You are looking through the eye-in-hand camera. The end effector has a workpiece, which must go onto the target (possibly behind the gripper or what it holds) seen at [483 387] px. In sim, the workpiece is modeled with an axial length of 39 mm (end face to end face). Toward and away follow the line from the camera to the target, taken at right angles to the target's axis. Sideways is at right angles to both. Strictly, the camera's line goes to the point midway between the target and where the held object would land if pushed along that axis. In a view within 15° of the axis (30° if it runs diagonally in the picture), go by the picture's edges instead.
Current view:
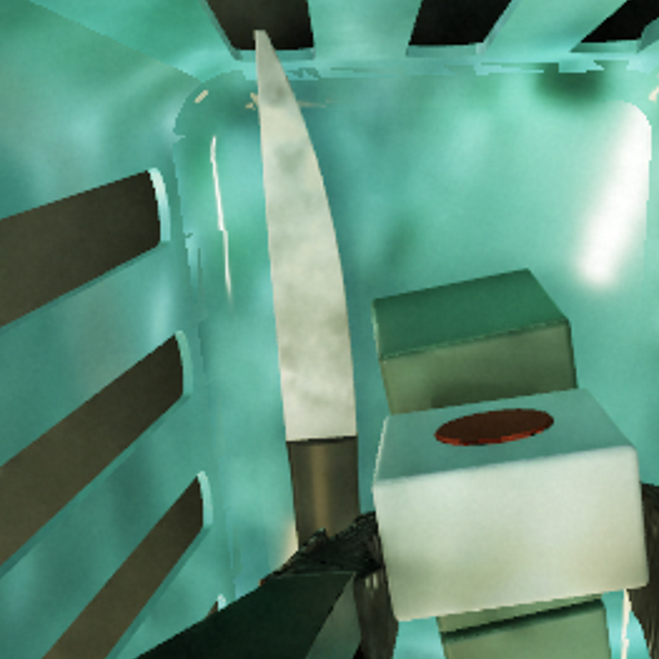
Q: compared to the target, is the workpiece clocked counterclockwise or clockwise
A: clockwise

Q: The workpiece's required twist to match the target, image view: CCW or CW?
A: CCW

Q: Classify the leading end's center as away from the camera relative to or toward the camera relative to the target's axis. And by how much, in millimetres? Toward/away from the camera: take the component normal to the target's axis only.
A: away, 6 mm

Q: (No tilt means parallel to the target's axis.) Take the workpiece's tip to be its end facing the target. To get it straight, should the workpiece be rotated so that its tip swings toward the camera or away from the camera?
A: Toward the camera

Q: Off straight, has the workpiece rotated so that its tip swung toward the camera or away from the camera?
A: Away from the camera
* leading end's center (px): (493, 457)
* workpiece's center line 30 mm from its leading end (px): (508, 514)
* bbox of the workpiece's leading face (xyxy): [383, 385, 600, 527]
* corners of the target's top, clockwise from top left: (377, 357), (571, 317), (583, 416), (398, 455)
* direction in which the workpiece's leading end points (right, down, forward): [-0.03, -0.27, 0.96]
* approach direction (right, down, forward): [-0.13, -0.42, 0.90]
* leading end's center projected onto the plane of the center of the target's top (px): (480, 420)
